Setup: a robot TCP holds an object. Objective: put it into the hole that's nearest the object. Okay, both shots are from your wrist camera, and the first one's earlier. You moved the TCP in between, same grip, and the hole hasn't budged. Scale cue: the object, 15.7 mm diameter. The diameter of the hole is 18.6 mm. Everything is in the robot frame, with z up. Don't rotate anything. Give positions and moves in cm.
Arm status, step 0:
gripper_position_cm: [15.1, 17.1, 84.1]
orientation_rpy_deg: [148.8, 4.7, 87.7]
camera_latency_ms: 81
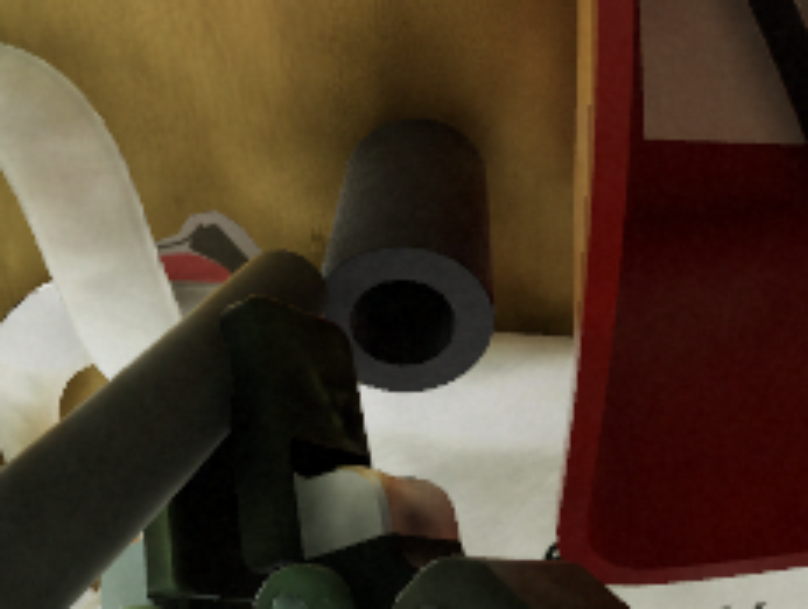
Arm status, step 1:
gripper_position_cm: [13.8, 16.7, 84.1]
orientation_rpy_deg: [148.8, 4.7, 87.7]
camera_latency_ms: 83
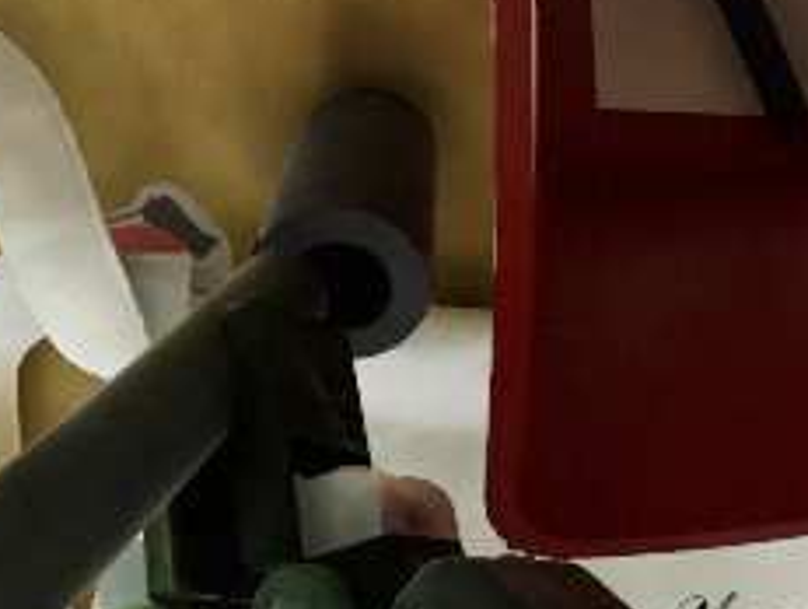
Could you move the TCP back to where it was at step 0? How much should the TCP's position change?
[1.3, 0.4, 0.0]
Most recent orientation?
[148.8, 4.7, 87.7]
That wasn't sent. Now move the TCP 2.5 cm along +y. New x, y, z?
[13.8, 19.2, 84.1]
